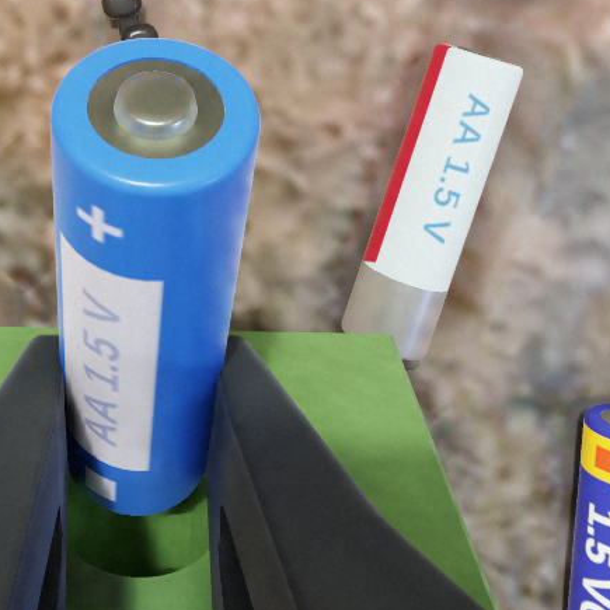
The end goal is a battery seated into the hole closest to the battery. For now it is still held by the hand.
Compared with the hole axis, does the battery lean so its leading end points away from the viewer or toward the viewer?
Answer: Away
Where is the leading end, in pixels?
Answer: (136, 449)
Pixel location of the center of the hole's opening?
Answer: (136, 508)
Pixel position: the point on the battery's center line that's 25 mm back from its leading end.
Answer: (144, 308)
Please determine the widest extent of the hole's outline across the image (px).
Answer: 169
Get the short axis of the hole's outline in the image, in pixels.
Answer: 128
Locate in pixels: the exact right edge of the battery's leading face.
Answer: (208, 454)
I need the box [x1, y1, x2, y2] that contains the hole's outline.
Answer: [52, 449, 220, 577]
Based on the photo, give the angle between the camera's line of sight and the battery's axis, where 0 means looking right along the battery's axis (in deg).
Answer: 26
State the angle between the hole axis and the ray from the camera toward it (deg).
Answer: 45
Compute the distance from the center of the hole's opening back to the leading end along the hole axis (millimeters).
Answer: 7.8
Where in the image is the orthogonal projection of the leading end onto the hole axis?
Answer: (140, 449)
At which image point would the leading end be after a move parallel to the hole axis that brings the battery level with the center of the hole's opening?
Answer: (132, 509)
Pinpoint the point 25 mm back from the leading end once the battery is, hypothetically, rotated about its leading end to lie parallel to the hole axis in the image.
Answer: (148, 231)
